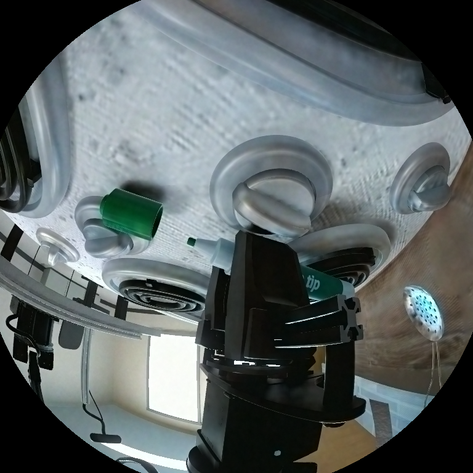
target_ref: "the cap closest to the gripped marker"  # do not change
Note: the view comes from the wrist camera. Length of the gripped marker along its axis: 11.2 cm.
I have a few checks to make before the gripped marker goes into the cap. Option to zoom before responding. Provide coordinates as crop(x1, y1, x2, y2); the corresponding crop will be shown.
crop(120, 140, 240, 260)
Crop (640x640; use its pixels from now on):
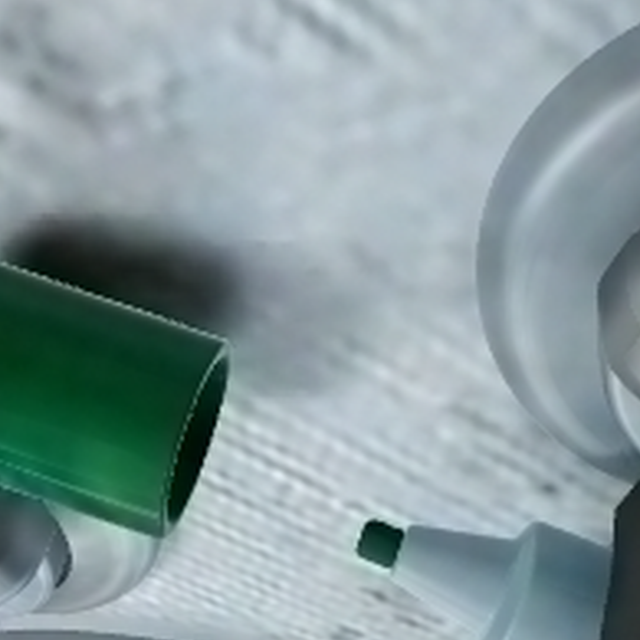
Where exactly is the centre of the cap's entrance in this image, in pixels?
(197, 440)
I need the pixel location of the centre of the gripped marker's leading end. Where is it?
(360, 535)
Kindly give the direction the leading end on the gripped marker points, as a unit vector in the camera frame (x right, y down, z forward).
[-0.90, -0.36, -0.25]
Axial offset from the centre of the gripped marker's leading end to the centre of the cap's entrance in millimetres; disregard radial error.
15 mm
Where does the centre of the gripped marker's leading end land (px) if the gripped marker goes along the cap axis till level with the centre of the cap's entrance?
(190, 480)
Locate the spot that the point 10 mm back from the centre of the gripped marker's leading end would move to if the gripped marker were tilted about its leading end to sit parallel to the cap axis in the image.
(470, 570)
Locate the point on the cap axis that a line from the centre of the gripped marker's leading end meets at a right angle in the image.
(373, 498)
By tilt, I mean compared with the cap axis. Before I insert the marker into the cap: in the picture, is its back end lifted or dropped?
Dropped
